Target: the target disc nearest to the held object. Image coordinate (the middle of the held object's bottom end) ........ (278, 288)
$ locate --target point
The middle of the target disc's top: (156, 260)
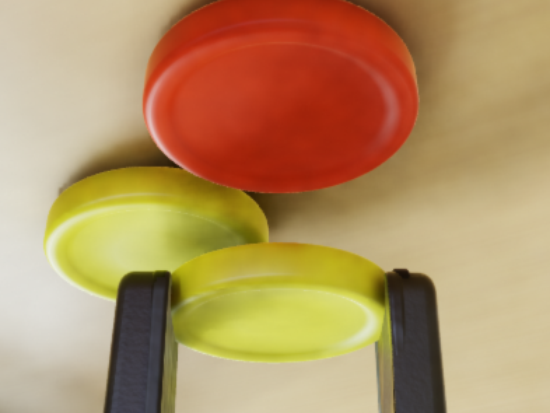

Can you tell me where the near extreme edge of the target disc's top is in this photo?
(152, 199)

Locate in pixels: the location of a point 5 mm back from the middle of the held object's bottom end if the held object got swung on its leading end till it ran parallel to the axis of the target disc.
(278, 321)

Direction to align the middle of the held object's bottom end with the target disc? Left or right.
left

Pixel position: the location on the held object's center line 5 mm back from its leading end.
(278, 322)

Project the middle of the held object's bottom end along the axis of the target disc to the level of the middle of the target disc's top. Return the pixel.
(277, 258)

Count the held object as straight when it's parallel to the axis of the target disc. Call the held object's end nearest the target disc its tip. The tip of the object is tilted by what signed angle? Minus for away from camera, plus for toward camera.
+5°

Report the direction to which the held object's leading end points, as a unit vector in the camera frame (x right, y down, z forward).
[-0.02, -0.83, 0.55]

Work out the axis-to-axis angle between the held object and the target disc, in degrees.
5
